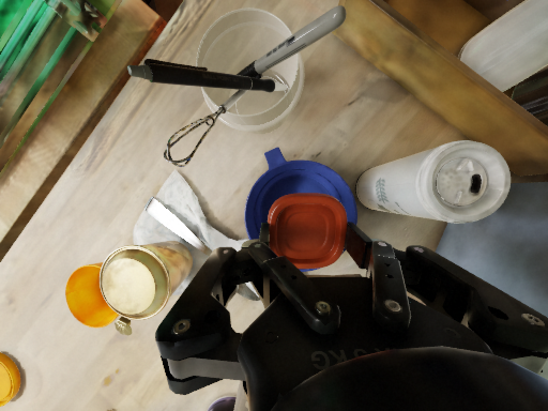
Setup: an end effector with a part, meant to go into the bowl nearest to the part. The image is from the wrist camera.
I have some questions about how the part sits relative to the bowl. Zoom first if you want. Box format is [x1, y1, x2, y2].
[160, 90, 400, 330]
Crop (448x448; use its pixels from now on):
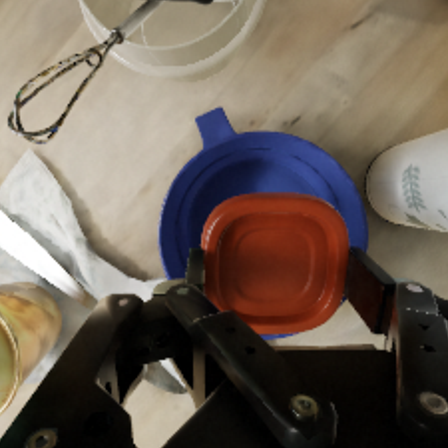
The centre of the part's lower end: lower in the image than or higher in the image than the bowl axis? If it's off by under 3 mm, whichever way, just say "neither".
Lower
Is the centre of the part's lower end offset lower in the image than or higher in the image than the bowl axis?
Lower
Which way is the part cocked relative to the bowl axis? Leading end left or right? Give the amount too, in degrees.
Left, 6°
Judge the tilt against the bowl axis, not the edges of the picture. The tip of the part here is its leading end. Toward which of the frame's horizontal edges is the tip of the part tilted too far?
Toward the top edge
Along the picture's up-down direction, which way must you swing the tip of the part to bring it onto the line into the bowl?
Downward
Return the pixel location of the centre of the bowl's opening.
(260, 237)
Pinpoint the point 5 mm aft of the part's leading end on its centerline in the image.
(274, 267)
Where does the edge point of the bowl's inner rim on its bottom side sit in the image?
(259, 336)
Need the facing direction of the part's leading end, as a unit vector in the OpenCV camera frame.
[-0.02, -0.26, 0.97]
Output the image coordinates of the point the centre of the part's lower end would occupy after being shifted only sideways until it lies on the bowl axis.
(261, 240)
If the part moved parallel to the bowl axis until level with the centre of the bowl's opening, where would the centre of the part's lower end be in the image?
(270, 258)
